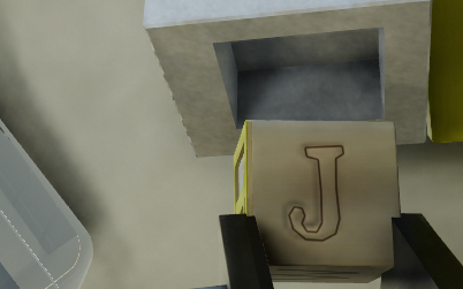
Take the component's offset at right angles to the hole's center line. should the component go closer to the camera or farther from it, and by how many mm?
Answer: closer to the camera, 3.1 mm

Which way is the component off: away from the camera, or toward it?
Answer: away

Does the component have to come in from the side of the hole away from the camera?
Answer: Yes

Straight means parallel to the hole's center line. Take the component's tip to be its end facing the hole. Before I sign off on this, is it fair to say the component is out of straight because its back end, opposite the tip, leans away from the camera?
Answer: Yes

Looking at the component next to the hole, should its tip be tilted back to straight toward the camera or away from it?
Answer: Its tip should be tilted back away from the camera.

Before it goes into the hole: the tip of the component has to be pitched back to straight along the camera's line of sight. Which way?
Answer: Away from the lens

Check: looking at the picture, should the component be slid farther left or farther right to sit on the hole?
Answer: Farther left

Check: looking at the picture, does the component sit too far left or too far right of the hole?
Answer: Too far right
